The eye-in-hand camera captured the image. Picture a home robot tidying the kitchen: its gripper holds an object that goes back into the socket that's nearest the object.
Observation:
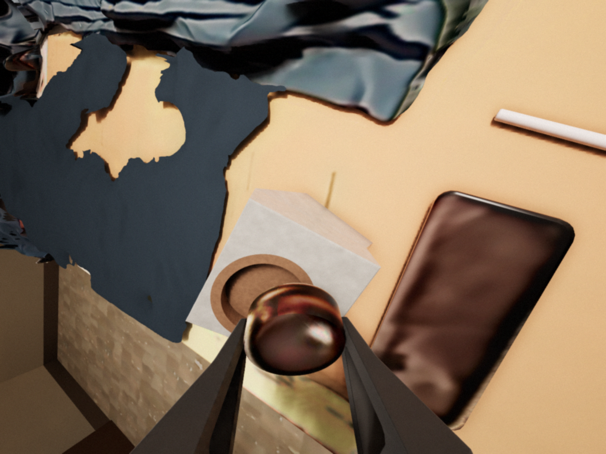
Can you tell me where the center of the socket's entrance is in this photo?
(263, 300)

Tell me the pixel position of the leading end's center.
(294, 316)

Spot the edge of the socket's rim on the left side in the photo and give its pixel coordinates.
(220, 300)

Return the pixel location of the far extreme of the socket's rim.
(263, 334)

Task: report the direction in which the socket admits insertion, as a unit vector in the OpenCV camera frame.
[-0.07, -0.34, 0.94]

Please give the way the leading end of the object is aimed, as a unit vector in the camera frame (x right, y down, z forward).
[-0.05, -0.50, 0.87]

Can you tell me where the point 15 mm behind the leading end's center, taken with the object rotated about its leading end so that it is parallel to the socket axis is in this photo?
(295, 335)

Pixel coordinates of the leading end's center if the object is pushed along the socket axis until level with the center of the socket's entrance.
(293, 299)

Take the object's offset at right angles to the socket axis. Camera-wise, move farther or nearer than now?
Farther

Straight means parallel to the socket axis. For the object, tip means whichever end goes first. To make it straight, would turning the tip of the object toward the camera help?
No

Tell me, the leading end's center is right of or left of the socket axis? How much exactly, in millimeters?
19.1 mm right

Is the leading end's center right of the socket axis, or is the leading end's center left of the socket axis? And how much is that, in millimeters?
19.1 mm right

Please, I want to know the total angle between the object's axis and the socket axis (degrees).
10
